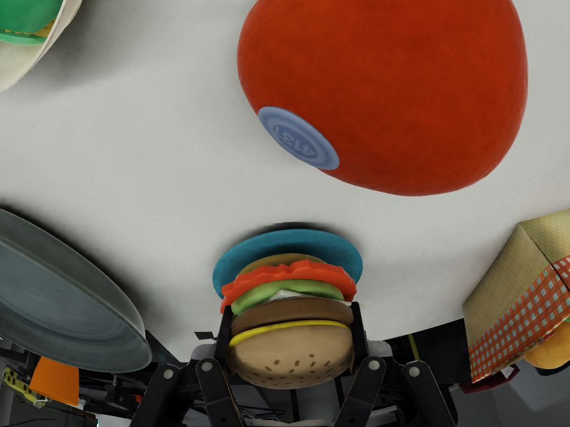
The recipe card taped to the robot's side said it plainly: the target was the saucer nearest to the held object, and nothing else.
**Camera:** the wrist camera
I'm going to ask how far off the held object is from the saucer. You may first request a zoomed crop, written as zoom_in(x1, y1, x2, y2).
zoom_in(130, 147, 410, 427)
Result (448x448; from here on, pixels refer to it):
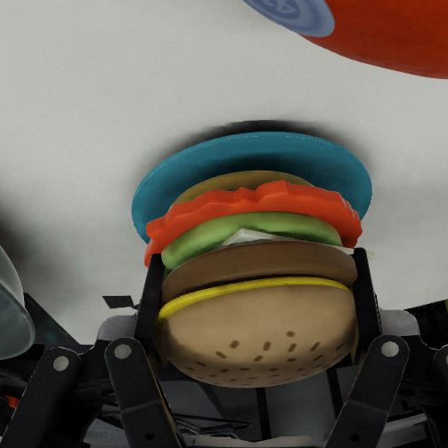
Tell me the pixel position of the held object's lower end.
[245, 214]
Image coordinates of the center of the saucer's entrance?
[256, 216]
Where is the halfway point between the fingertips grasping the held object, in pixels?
[258, 256]
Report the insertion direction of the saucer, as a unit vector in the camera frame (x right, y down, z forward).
[-0.11, -0.68, 0.73]
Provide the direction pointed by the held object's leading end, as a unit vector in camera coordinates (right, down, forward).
[-0.10, -0.69, 0.72]
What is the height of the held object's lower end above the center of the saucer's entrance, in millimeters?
3
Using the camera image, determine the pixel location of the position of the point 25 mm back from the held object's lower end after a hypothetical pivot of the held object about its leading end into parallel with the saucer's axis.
[253, 271]
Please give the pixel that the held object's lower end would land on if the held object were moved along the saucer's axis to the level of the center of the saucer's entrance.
[245, 207]
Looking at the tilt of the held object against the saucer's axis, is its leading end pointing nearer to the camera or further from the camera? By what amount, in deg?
1° nearer
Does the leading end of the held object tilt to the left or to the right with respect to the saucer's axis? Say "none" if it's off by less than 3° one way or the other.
none
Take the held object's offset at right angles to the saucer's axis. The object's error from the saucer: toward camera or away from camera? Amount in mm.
Toward camera, 8 mm.
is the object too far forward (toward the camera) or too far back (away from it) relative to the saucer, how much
too far forward, 8 mm
